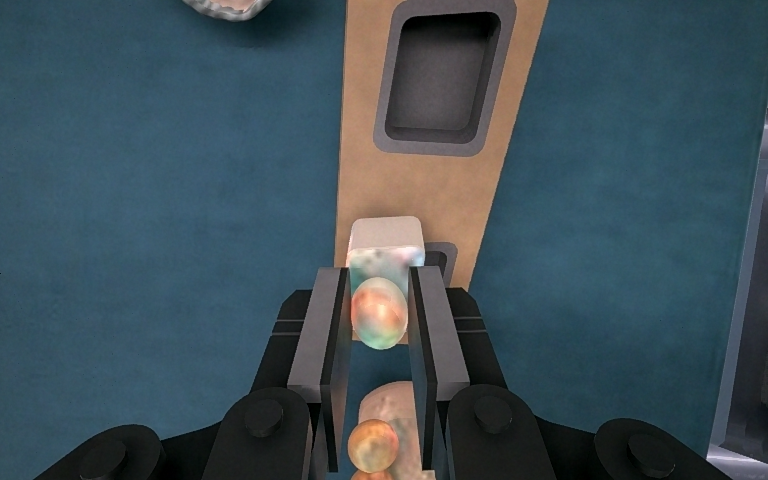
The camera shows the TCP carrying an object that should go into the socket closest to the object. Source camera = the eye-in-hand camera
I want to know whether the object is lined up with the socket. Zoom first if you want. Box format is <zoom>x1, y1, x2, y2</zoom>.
<zoom>230, 100, 510, 380</zoom>
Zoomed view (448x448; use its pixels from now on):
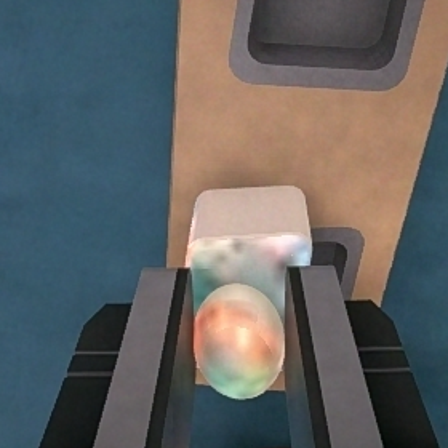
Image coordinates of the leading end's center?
[241, 247]
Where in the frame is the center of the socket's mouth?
[278, 300]
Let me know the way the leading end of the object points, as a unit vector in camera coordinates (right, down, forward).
[0.01, -0.48, 0.88]
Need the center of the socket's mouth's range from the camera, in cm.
13.8 cm
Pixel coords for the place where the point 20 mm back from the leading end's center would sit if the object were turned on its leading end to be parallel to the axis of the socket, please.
[239, 316]
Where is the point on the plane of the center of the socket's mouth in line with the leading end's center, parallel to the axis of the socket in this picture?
[241, 236]
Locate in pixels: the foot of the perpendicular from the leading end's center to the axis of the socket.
[278, 311]
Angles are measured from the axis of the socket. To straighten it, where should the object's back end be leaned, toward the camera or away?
It should be leaned away from the camera.
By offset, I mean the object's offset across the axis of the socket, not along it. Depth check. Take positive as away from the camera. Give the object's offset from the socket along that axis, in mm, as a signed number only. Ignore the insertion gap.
-16.3
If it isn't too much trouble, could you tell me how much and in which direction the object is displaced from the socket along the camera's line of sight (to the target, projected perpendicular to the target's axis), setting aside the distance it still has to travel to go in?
16.3 mm toward the camera
